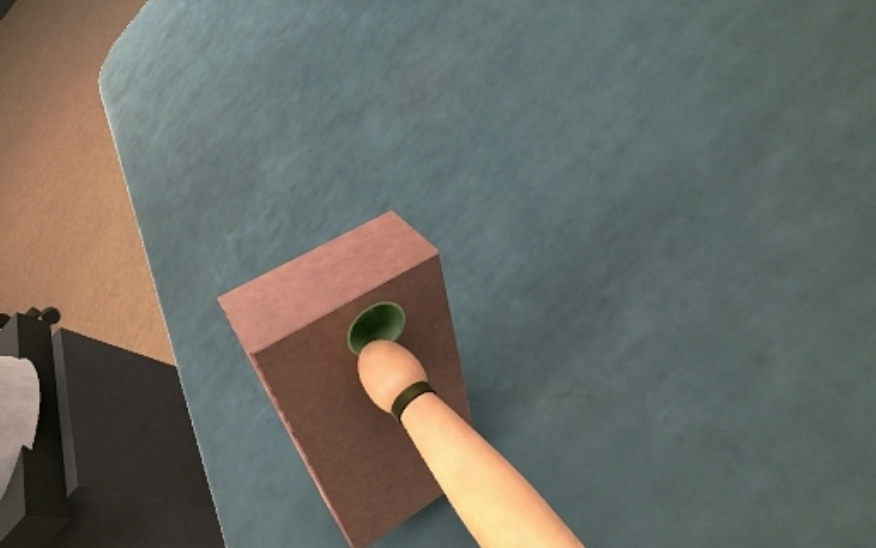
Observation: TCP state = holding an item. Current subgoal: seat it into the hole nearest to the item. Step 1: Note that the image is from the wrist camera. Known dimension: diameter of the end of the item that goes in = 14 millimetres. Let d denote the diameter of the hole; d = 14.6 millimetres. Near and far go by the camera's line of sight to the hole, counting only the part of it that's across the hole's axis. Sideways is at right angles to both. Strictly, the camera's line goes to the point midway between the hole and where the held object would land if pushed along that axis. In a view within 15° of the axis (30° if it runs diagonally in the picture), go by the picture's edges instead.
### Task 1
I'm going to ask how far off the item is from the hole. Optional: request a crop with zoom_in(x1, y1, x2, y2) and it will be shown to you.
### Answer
zoom_in(300, 240, 560, 500)
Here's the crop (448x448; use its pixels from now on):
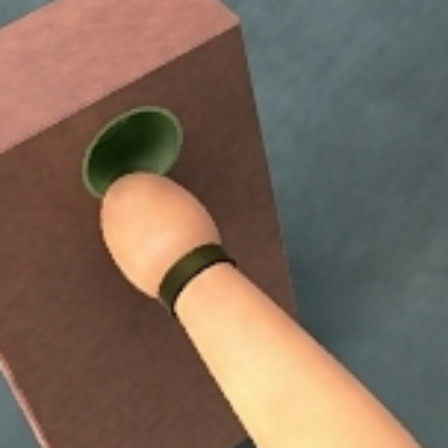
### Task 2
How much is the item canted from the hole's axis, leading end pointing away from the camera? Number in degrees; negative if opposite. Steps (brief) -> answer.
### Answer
If it were straight, the item would be seen about 48° from end-on
It's seen about 58° from end-on
Its rear end leans 58 - 48 = 10° away from the camera, so its leading end points toward the camera
Answer: -10
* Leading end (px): (119, 185)
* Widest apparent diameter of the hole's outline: 104 px
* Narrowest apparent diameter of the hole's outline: 70 px
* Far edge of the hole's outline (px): (155, 181)
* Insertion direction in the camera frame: [-0.54, -0.49, 0.68]
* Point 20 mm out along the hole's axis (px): (207, 240)
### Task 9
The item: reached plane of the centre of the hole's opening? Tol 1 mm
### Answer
Yes
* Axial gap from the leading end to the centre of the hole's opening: 0.7 mm
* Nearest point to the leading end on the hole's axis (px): (135, 157)
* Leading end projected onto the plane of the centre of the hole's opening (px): (117, 183)
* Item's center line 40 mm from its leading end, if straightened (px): (279, 380)
